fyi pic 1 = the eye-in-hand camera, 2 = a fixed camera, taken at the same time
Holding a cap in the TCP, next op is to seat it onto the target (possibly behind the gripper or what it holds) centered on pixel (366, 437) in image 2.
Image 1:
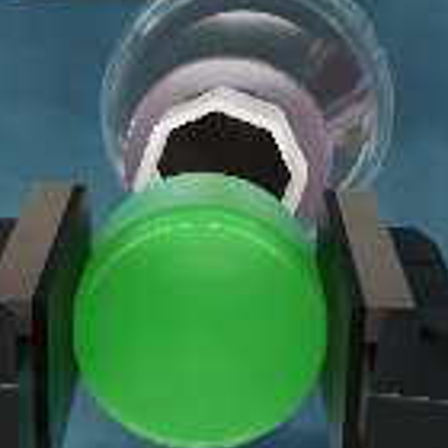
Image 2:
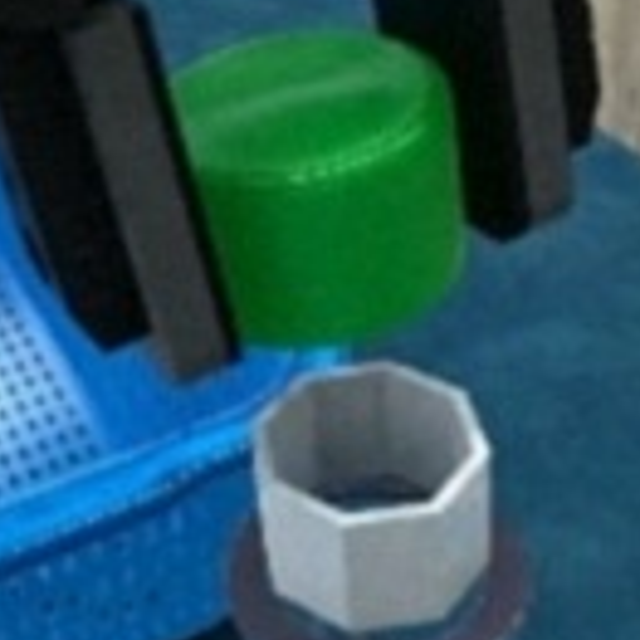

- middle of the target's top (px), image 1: [218, 185]
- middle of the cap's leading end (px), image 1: [203, 285]
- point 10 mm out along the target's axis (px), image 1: [213, 200]
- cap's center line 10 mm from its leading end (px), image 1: [201, 309]
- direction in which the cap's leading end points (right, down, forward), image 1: [0.01, -0.18, 0.98]
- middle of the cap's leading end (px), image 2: [315, 254]
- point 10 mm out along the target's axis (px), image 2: [362, 364]
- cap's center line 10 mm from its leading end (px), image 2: [302, 175]
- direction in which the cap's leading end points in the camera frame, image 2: [0.20, 0.82, 0.53]
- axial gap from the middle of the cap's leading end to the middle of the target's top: 1.75 cm
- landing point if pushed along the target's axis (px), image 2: [325, 382]
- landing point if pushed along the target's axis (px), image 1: [213, 251]

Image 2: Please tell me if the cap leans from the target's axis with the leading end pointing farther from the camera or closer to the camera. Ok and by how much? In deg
0.5 deg farther

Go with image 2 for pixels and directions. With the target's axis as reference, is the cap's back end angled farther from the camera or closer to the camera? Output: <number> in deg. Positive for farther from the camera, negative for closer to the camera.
-0.5

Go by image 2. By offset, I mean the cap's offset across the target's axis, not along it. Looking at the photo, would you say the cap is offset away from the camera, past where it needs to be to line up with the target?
Yes

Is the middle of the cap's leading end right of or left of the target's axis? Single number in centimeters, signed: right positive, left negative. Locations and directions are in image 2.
-0.40

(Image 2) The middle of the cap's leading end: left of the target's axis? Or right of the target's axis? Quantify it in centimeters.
0.40 cm left

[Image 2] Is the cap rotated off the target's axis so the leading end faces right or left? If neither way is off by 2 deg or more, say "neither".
right

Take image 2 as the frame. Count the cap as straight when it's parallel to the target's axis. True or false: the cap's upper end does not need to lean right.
false
